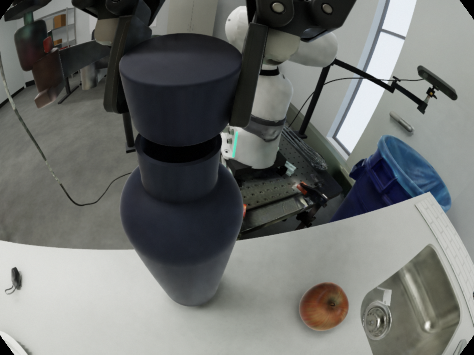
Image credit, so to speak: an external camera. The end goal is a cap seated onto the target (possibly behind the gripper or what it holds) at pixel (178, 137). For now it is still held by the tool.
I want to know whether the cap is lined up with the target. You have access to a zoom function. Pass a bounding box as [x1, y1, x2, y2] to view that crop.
[100, 0, 320, 220]
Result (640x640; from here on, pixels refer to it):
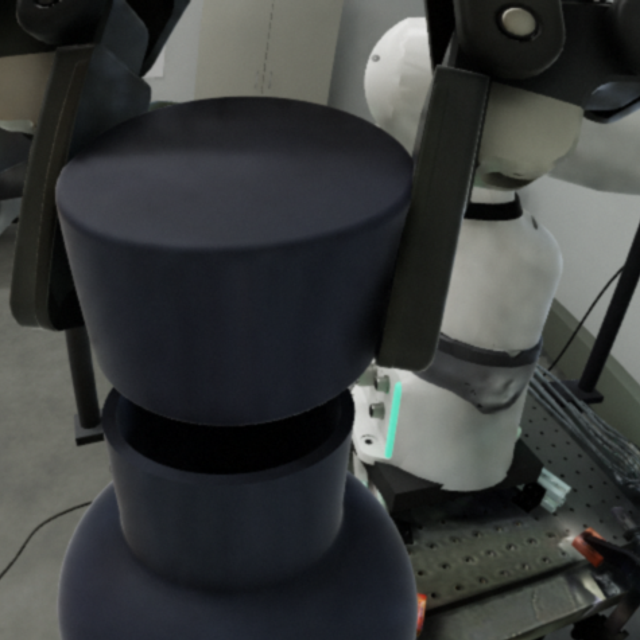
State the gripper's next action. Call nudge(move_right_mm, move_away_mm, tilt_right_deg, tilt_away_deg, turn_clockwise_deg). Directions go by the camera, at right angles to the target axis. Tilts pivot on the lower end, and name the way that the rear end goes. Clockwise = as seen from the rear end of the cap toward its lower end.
nudge(-1.2, -8.5, 2, 16, 0)
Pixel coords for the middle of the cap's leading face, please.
[237, 314]
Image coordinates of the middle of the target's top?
[228, 400]
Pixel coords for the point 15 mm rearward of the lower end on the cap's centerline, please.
[236, 228]
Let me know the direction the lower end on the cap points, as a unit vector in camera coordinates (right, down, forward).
[-0.19, 0.48, 0.86]
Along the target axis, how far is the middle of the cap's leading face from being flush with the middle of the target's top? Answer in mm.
9.4 mm
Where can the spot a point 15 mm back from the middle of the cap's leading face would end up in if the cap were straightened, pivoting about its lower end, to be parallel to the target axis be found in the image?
[241, 216]
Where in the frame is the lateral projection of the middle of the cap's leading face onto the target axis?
[228, 341]
